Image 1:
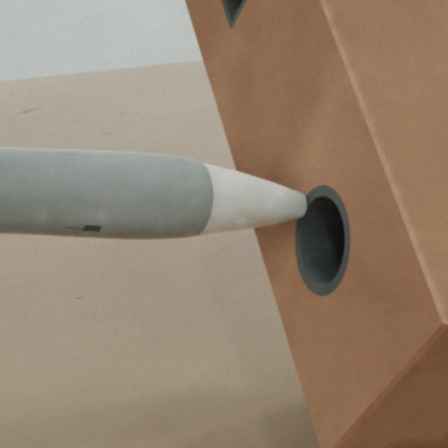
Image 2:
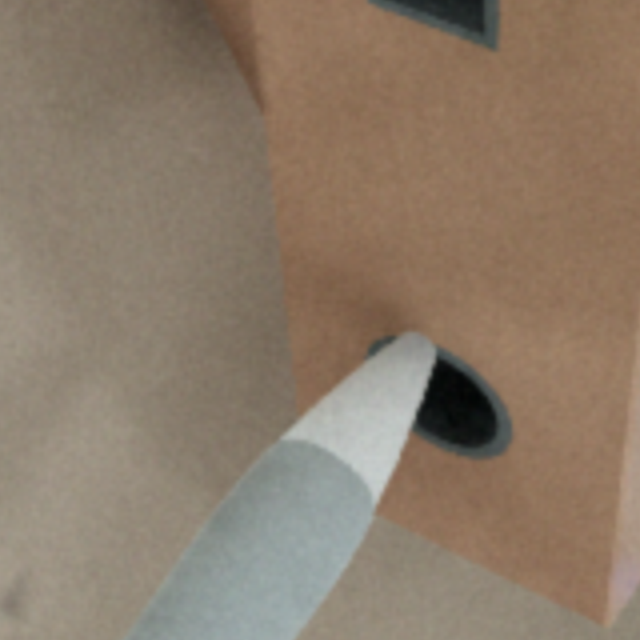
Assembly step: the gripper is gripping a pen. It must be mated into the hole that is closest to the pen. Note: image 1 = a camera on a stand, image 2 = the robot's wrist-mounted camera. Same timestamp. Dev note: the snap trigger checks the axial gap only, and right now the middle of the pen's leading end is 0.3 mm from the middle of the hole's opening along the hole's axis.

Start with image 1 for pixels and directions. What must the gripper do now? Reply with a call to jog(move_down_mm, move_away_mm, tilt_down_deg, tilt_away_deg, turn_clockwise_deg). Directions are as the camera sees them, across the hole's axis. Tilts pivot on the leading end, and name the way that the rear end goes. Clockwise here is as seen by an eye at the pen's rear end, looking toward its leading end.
jog(4.6, -5.2, 1, 1, 0)
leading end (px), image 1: [301, 205]
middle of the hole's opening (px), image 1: [321, 240]
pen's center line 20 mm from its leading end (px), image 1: [165, 198]
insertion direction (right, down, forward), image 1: [0.89, 0.04, 0.46]
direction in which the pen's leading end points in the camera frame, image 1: [0.87, 0.05, 0.48]
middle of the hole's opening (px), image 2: [438, 398]
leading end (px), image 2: [419, 344]
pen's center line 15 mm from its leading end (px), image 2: [326, 475]
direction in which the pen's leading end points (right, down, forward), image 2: [0.56, -0.74, 0.37]
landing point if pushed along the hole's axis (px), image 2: [421, 342]
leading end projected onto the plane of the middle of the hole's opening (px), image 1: [303, 205]

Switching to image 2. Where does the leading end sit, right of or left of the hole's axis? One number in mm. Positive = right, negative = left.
-4

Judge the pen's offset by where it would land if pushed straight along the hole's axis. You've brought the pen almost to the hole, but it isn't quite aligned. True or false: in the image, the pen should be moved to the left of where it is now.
False
